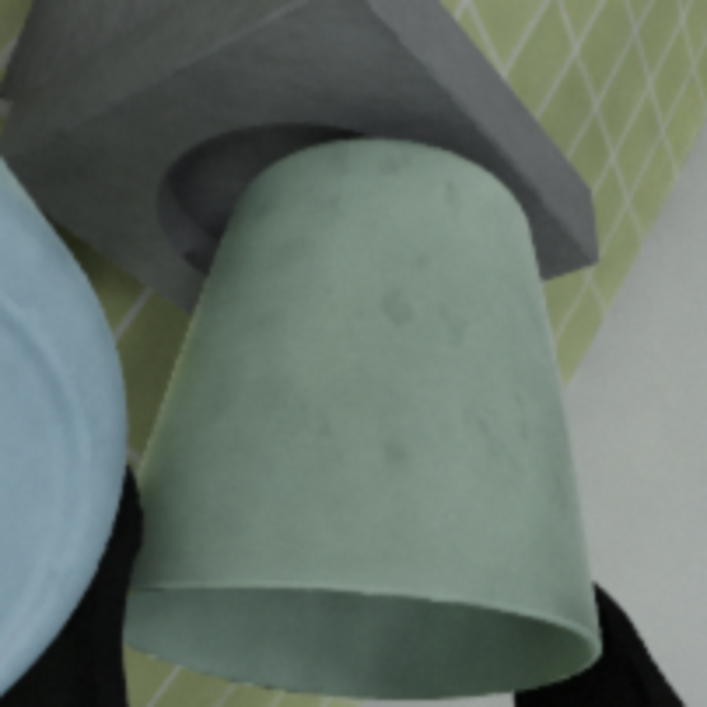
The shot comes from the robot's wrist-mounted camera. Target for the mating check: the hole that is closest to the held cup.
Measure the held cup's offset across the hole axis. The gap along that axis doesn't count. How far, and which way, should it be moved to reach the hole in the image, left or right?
14.4 mm left

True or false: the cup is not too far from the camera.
True

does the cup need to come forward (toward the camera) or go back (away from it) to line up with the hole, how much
back, 6.7 mm

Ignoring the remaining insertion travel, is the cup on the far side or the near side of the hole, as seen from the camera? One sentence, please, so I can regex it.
It is on the near side.
